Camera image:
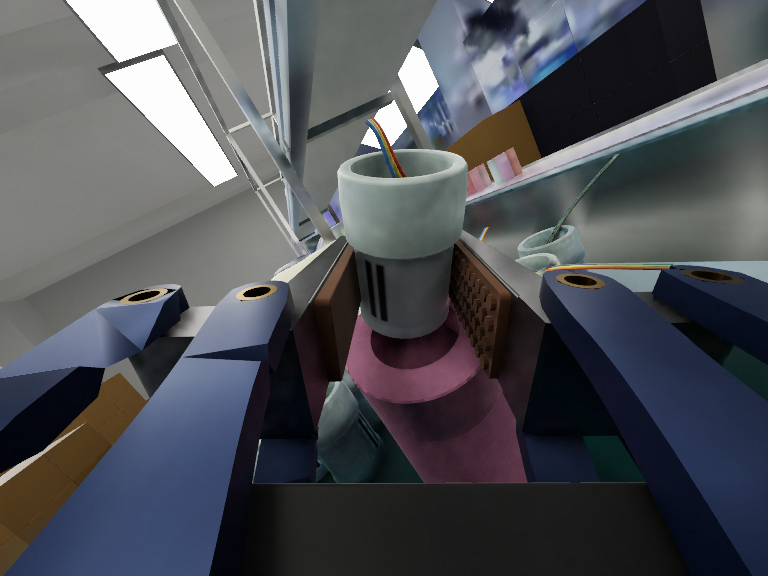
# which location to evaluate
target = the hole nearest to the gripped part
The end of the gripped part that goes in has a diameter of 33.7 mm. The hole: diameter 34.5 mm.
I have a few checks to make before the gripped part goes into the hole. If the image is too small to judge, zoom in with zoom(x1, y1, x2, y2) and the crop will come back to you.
zoom(230, 90, 630, 490)
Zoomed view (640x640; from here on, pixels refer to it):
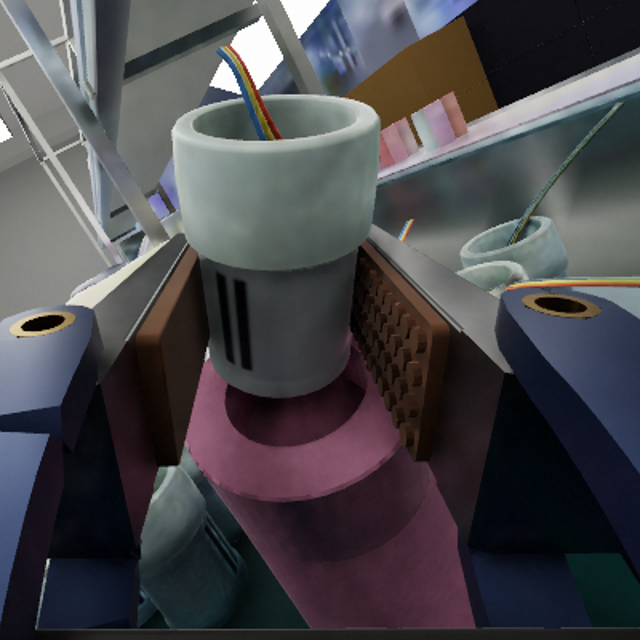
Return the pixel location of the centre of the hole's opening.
(293, 382)
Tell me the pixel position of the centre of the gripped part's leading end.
(278, 346)
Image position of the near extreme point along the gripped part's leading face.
(298, 398)
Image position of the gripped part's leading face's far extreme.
(263, 306)
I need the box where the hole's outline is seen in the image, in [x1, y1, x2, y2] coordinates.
[224, 332, 367, 446]
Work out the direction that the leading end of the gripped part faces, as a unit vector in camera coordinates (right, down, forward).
[0.06, 0.79, 0.61]
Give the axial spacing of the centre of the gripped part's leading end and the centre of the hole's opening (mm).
5.5 mm
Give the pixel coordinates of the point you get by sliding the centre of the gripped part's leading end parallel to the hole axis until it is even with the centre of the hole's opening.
(284, 361)
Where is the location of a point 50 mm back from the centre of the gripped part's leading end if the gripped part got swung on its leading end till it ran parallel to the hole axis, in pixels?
(198, 146)
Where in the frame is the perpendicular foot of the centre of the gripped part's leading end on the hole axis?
(286, 367)
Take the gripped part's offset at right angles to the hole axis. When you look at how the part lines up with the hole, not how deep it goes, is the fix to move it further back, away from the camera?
No
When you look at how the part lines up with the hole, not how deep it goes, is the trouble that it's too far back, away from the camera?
Yes
